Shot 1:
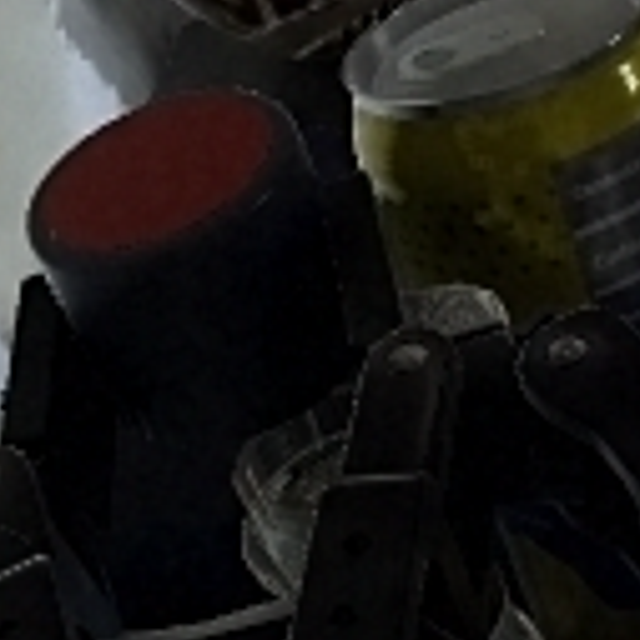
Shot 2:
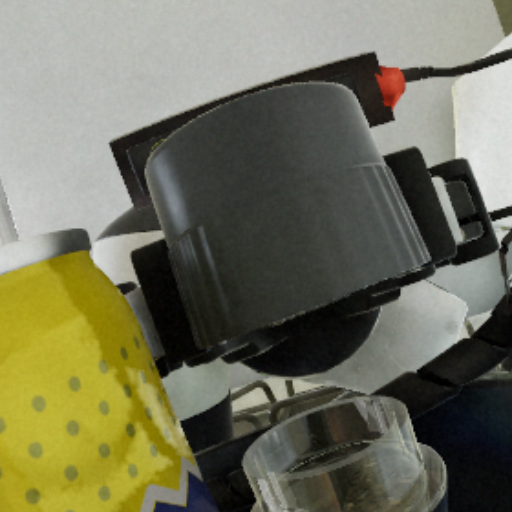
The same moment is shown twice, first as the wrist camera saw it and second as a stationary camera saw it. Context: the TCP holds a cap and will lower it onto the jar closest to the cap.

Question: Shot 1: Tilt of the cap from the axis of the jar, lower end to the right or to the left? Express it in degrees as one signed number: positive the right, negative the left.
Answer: 0
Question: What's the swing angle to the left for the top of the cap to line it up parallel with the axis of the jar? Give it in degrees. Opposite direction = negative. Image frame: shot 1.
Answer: 0
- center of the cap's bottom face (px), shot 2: x=314, y=303
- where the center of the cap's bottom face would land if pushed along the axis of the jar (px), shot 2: x=354, y=423
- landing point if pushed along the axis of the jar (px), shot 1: x=293, y=456
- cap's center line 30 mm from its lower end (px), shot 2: x=255, y=150
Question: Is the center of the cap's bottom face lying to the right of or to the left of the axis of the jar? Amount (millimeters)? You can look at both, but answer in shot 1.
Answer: left, 5.9 mm
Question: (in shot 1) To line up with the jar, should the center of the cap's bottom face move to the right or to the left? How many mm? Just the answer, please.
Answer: right, 5.9 mm
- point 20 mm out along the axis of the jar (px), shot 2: x=288, y=335
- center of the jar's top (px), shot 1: x=329, y=447
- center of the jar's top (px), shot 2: x=323, y=433
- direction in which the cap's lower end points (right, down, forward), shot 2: [0.36, 0.93, 0.11]
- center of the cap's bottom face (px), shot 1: x=237, y=340
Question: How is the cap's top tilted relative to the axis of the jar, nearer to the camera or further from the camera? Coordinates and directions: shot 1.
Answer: nearer
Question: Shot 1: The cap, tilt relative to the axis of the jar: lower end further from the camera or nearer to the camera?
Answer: further
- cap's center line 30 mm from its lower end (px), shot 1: x=164, y=189
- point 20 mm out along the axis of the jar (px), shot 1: x=284, y=350
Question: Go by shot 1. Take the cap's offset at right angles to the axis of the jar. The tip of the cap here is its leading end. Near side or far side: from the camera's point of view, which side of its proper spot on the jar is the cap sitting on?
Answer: Far side
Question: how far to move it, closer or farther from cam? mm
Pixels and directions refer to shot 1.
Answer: closer, 2.0 mm
